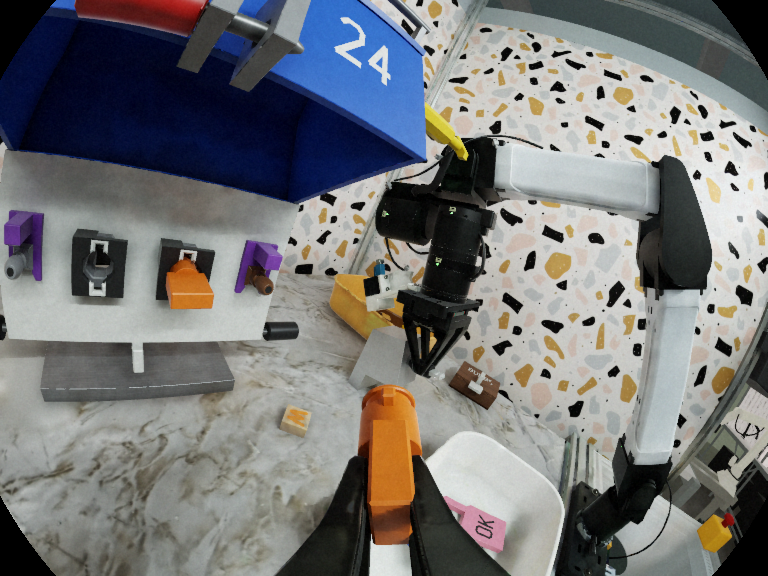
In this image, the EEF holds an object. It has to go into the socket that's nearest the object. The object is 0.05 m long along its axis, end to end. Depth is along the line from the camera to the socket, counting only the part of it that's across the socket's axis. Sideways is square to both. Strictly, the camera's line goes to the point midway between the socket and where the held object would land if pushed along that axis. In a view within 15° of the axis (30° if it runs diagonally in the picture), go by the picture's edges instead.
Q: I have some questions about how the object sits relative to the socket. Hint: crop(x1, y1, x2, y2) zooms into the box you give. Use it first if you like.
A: crop(360, 310, 460, 410)
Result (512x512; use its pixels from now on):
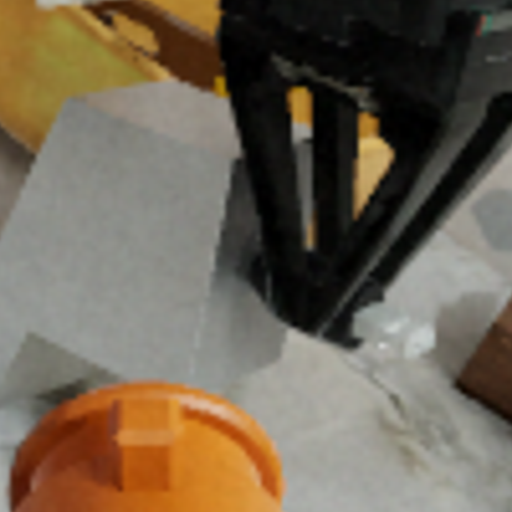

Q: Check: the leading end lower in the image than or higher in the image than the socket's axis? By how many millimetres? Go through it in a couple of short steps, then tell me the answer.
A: Leading end at [257, 268], socket at [261, 253]
Gap along the axis ≈ 1.3 mm
Pushed straight in, it lands at [252, 266]
Its miss has a component of 15.1 px down in the image
Scale that way ≈ 3.92 px/mm
Offset = 15.1 / 3.92 = 3.9 mm
Answer: Lower, 3.9 mm

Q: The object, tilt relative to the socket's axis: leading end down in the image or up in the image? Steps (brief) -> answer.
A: Leading end at [257, 268]
50 mm back along its center line: [426, 345]
If it were straight, that would be at [429, 336]
The difference has a component of 9.4 px down in the image
At about 4.19 px/mm, that's 9.4 / 4.19 = 2.2 mm
Its tail end leans asin(2.2 / 50) = 3° that way, so its leading end points up in the image
Answer: Up
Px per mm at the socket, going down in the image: 3.9
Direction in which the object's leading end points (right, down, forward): [-0.76, -0.25, 0.59]
